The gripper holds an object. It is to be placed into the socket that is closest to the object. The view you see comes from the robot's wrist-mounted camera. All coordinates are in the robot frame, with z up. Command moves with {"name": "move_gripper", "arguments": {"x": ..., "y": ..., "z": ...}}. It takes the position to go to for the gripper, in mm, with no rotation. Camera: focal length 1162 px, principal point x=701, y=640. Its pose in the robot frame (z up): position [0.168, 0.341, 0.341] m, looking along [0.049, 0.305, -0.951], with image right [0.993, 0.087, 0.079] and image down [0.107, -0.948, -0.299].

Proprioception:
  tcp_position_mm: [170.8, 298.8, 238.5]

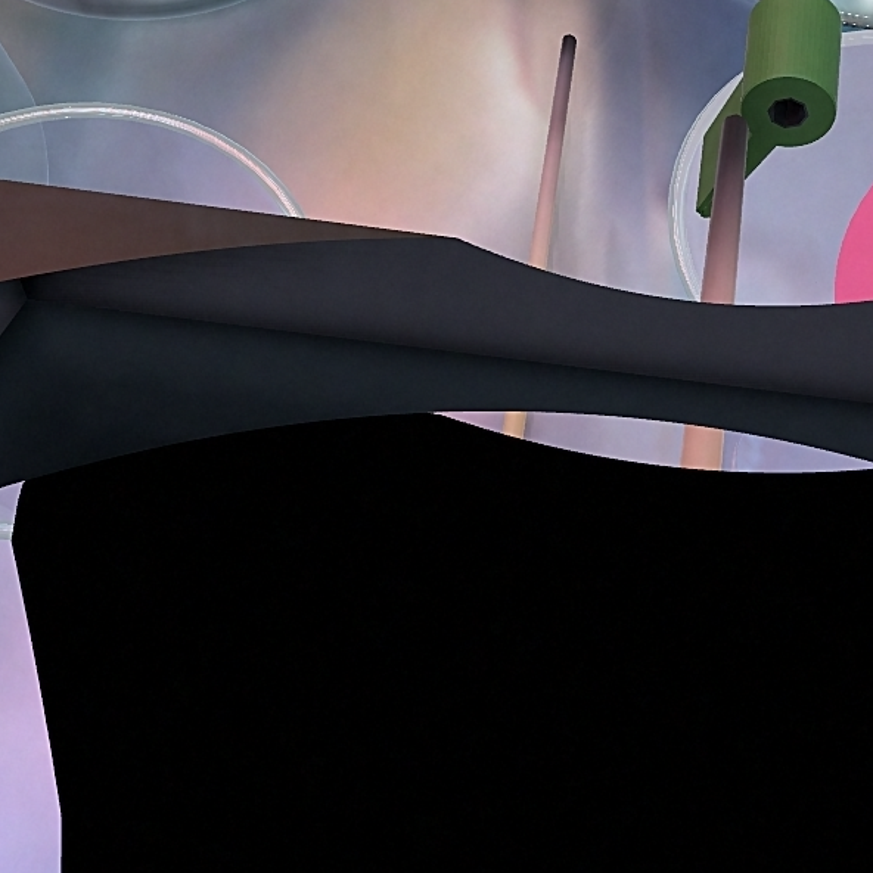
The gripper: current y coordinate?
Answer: 298.8 mm
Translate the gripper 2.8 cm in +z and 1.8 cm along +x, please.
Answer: {"name": "move_gripper", "arguments": {"x": 188.8, "y": 298.8, "z": 266.5}}
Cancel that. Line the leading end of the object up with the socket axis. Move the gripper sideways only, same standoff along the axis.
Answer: {"name": "move_gripper", "arguments": {"x": 180.0, "y": 298.8, "z": 238.7}}
